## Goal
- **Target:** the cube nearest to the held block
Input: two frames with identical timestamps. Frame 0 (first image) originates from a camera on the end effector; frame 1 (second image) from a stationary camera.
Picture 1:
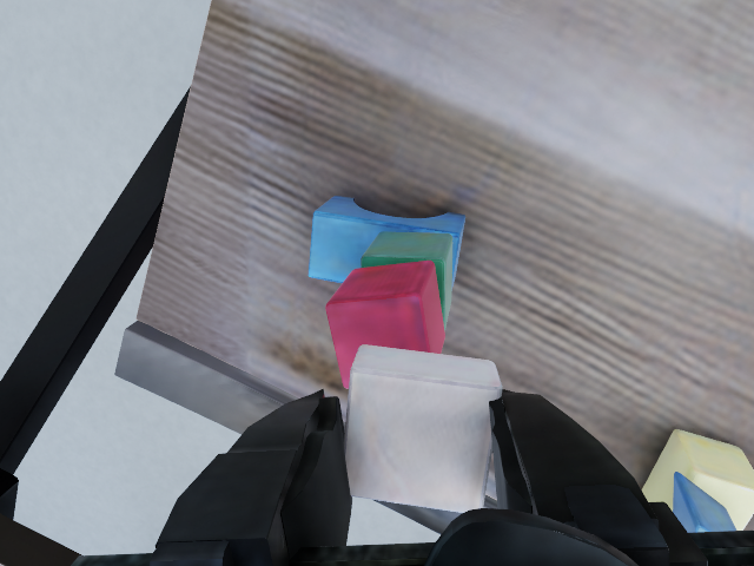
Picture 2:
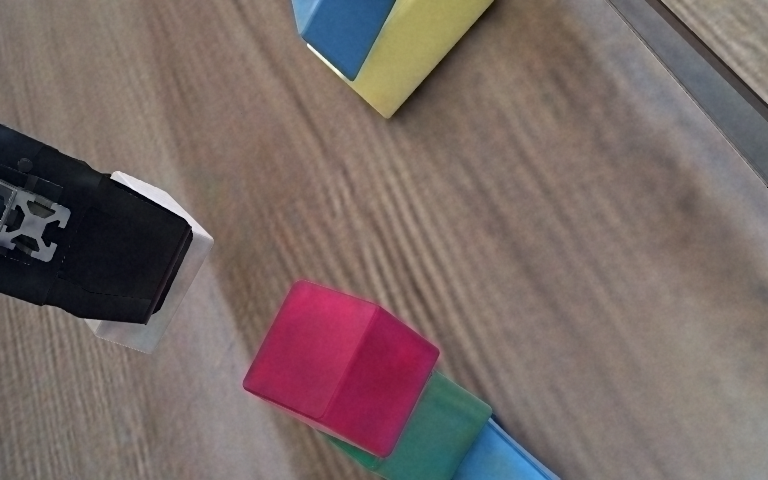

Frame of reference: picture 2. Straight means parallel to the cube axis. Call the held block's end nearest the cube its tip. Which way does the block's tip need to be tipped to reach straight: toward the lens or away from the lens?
Away from the lens, by 8.0°.

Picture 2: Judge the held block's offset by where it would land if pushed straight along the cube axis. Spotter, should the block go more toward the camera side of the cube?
Yes

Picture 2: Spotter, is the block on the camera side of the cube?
No

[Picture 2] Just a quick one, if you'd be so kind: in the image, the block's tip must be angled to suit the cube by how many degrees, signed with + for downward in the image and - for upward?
+8.5°

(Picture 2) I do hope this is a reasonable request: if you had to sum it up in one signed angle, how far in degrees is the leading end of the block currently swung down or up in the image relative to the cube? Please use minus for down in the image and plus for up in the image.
+8.5°

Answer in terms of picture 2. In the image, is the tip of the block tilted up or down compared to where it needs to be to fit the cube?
up

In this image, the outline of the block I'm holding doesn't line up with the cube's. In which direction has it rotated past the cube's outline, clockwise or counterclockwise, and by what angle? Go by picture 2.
Clockwise, 14.6°.

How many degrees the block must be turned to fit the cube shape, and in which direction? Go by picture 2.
14.6° counterclockwise
